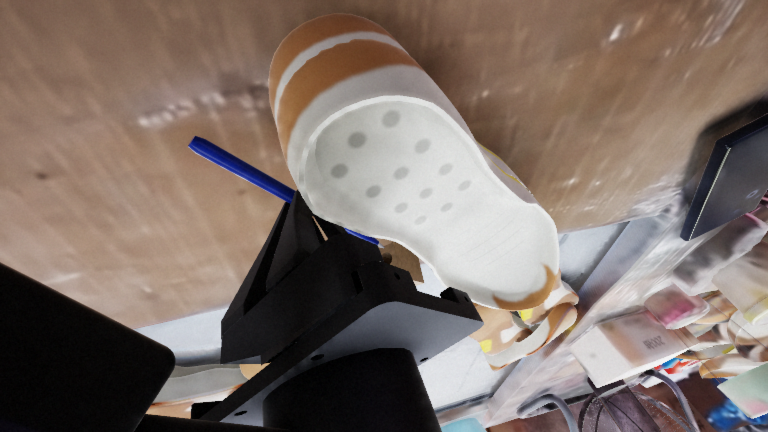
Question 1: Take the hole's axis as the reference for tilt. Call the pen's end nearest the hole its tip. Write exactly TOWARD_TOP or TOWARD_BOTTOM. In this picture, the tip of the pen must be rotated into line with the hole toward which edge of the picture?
TOWARD_TOP
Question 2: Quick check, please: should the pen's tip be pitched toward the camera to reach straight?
No
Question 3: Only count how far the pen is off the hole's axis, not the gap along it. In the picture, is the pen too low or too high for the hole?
It's too high in the picture.
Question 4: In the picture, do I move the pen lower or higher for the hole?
Move it lower in the picture.
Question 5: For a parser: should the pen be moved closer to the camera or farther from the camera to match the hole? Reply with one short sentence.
It should be moved closer to the camera.
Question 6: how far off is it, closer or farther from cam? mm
farther, 3 mm
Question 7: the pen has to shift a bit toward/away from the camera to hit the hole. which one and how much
toward, 3 mm
